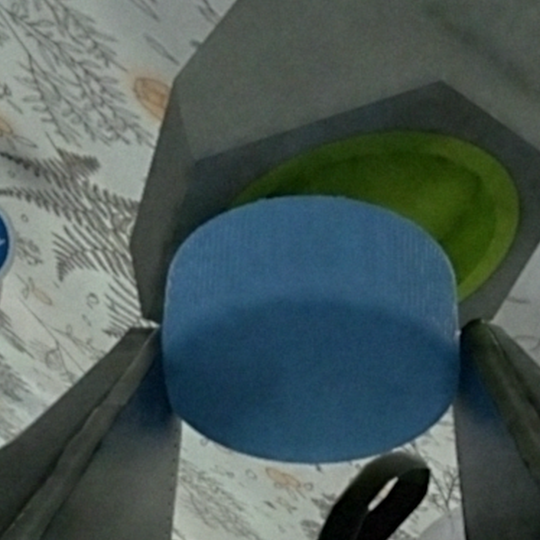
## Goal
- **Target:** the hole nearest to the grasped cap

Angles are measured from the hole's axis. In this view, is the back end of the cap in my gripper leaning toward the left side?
Yes
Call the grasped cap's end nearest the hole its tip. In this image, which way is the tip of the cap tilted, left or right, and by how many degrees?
Right, 12.9 degrees
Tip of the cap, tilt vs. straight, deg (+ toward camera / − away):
-3.4°
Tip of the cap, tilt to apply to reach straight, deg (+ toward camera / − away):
3.4°
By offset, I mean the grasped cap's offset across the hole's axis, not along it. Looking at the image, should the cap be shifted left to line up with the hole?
No
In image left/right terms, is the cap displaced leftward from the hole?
Yes
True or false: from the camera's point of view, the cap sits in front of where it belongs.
True
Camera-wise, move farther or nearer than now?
Farther
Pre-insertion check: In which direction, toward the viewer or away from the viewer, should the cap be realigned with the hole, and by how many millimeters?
Away from the viewer, 10.5 mm
